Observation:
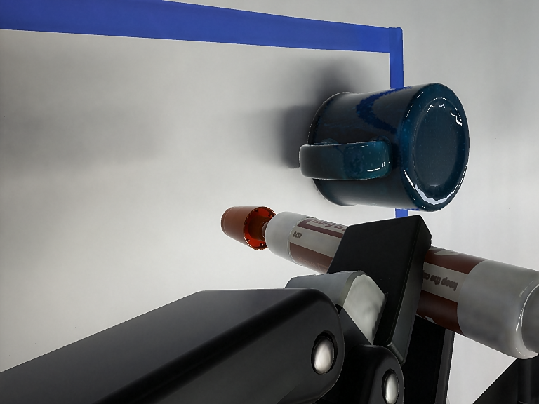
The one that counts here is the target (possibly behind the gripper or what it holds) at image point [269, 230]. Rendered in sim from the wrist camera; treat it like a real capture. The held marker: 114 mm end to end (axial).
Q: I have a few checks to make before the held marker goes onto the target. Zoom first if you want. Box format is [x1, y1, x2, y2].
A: [220, 160, 360, 300]
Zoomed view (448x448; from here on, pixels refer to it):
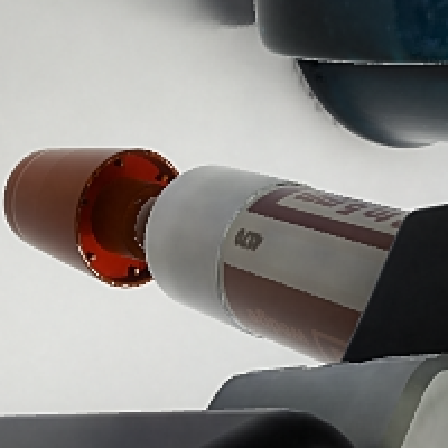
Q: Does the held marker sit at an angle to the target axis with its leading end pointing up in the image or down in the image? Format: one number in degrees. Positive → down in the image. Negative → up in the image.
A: -3
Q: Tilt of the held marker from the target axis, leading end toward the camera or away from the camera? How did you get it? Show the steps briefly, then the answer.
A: Leading end at (206, 235)
20 mm back along its center line: (302, 267)
If it were straight, that would be at (321, 262)
The difference has a component of 16.3 px toward the camera
At about 6.4 px/mm, that's 16.3 / 6.4 = 2.5 mm
Its tail end leans asin(2.5 / 20) = 7° that way, so its leading end points away from the camera
Final answer: Away
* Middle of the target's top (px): (159, 224)
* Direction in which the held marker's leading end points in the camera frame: [-0.49, -0.10, 0.87]
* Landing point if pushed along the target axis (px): (157, 224)
